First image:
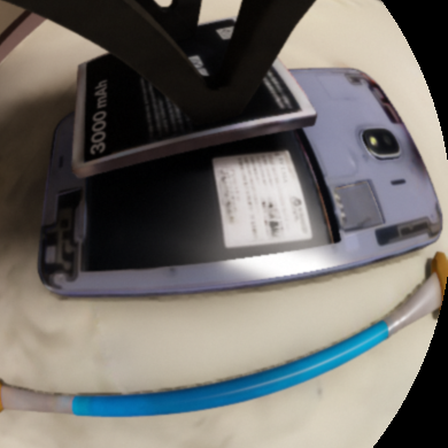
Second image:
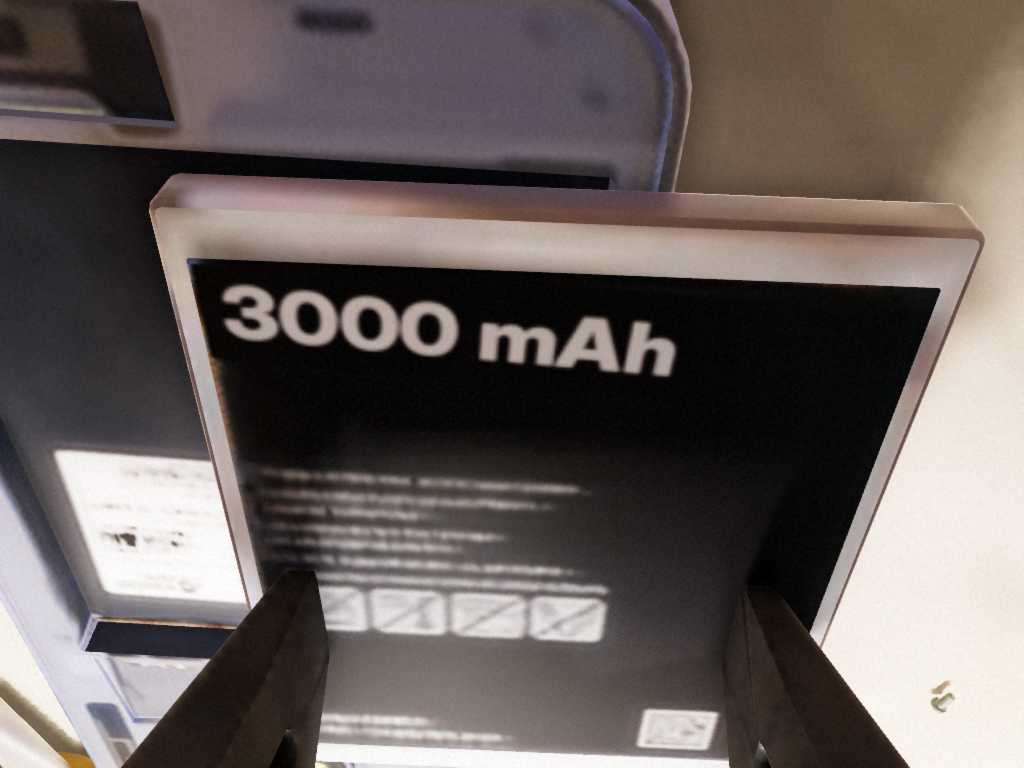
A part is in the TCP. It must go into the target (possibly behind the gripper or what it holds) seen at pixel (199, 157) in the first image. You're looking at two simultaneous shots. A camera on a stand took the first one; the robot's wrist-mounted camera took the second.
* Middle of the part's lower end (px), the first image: (176,83)
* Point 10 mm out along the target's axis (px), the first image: (197,138)
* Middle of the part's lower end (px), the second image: (541,532)
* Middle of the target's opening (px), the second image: (278,476)
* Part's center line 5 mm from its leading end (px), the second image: (541,569)
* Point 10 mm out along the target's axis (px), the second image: (256,548)
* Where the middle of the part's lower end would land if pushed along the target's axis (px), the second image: (541,483)
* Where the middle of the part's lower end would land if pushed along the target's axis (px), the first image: (179,96)
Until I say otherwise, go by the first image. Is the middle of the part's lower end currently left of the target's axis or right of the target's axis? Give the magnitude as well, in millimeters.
3.4 mm left
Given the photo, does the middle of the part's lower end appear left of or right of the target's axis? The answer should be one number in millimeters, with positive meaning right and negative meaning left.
-3.4
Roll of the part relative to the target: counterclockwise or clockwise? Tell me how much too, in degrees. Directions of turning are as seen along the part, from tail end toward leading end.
1.6° counterclockwise
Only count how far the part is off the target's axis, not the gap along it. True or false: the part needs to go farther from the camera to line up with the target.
False
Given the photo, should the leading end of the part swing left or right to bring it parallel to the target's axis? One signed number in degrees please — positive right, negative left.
-3.6
